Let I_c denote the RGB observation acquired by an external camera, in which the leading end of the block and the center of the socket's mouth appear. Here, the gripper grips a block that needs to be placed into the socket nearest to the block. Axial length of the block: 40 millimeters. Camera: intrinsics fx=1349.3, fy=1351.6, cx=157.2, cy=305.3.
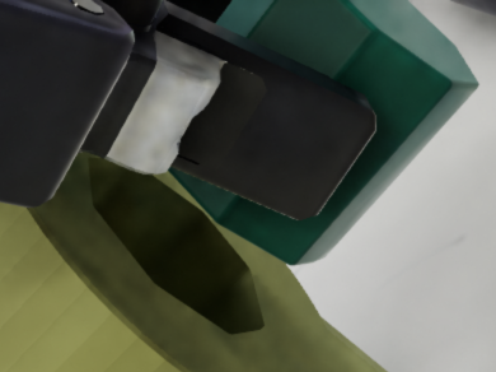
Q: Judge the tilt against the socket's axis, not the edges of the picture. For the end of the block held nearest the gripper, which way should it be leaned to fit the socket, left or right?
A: right
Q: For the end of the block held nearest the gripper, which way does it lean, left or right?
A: left
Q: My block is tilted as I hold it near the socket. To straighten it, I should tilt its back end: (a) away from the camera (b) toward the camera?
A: a
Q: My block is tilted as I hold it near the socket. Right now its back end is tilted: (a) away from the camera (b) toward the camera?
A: b
